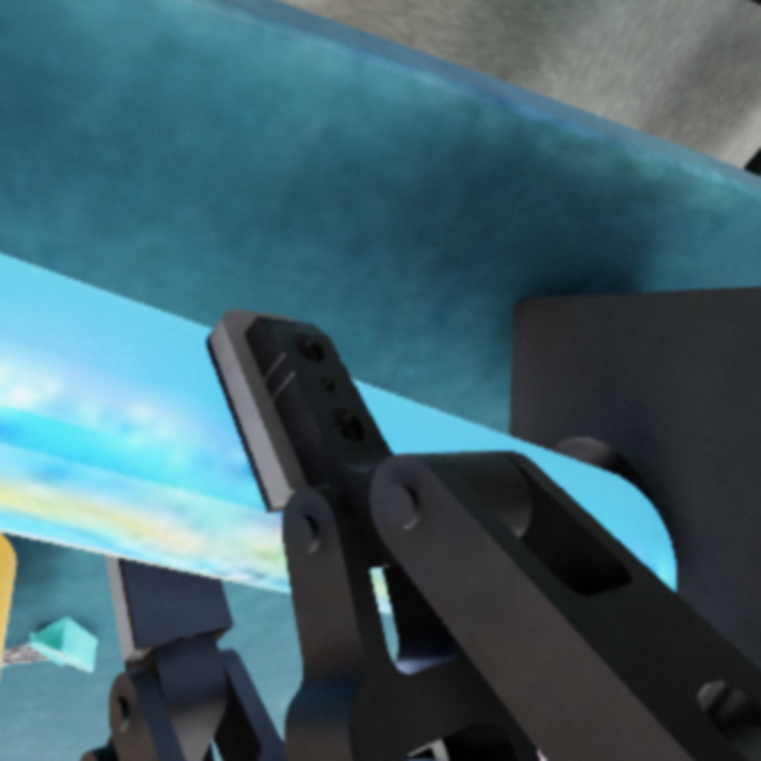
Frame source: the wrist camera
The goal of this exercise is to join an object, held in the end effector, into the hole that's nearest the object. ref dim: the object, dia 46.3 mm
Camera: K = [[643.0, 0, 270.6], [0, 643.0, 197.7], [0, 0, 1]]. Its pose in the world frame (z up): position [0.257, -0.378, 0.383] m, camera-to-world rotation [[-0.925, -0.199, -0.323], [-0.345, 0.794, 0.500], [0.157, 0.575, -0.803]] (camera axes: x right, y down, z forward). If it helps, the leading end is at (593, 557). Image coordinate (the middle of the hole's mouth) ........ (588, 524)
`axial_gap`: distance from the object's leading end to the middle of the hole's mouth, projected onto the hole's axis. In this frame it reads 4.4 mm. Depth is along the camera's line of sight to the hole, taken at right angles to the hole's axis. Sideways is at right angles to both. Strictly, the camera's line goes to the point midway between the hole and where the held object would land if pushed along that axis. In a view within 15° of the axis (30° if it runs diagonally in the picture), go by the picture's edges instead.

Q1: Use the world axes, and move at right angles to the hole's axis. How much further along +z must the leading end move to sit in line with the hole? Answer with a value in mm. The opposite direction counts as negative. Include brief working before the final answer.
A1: Move toward the bottom of the picture ≈ -8.2 mm, along [0.00, 0.49, 0.87]
Move to the far side ≈ 4.0 mm, along [0.00, 0.87, -0.49]
z: -8.2 × 0.87 + 4.0 × -0.49 = -9.1 mm
Final answer: -9.1
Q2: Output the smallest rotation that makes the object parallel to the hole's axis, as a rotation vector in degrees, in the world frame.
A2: [0, -4, 11]
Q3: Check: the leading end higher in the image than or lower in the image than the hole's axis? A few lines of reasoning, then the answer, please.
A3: Leading end at (593, 557), hole at (588, 524)
Gap along the axis ≈ 4.4 mm
Pushed straight in, it lands at (605, 557)
Its miss has a component of 33.0 px toward the bottom of the picture
Scale that way ≈ 4.03 px/mm
Offset = 33.0 / 4.03 = 8.2 mm
Final answer: Lower
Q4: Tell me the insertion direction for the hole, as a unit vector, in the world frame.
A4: [-1.00, 0.00, 0.00]
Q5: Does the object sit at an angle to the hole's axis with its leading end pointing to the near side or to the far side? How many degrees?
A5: Far side, 8 degrees
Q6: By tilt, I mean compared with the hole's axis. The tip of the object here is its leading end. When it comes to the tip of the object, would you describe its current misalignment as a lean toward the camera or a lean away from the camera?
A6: Away
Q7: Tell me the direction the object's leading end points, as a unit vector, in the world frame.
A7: [-0.98, 0.20, 0.07]
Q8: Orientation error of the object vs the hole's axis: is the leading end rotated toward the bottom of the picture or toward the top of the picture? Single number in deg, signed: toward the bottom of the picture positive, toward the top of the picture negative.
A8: 9
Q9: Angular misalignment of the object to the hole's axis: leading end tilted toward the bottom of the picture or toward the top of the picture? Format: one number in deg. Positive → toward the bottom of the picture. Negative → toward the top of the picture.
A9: 9
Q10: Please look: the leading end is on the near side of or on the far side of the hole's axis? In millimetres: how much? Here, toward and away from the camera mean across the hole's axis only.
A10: Near side, 4.0 mm
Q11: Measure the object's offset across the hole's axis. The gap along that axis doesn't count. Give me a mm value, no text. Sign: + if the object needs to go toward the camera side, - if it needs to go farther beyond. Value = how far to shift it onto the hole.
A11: -4.0
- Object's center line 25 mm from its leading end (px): (530, 539)
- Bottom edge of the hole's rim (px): (605, 622)
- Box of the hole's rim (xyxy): [529, 437, 664, 622]
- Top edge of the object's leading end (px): (586, 469)
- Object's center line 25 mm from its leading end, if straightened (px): (521, 555)
